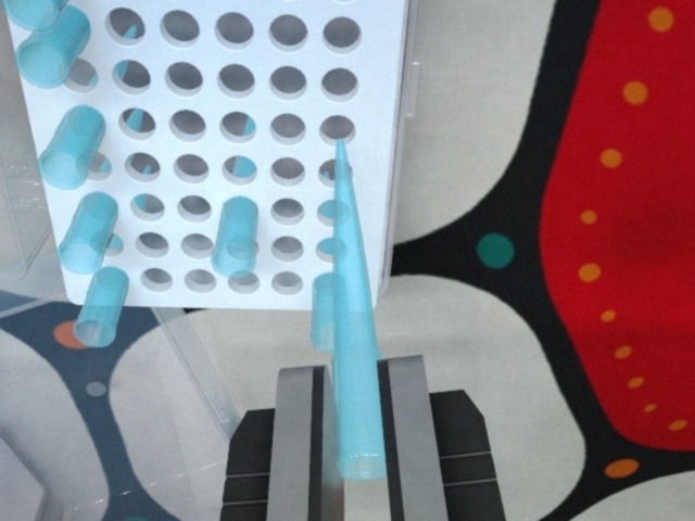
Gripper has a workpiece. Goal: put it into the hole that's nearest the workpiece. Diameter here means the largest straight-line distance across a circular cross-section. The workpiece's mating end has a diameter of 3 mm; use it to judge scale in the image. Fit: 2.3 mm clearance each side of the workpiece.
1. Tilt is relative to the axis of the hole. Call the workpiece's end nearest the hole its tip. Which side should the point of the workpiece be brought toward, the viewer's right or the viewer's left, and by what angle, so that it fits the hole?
The viewer's right, 2°
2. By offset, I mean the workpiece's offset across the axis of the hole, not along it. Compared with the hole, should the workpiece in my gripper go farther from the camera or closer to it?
It should go farther from the camera.
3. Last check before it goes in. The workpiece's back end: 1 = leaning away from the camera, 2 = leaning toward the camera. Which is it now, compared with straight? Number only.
1
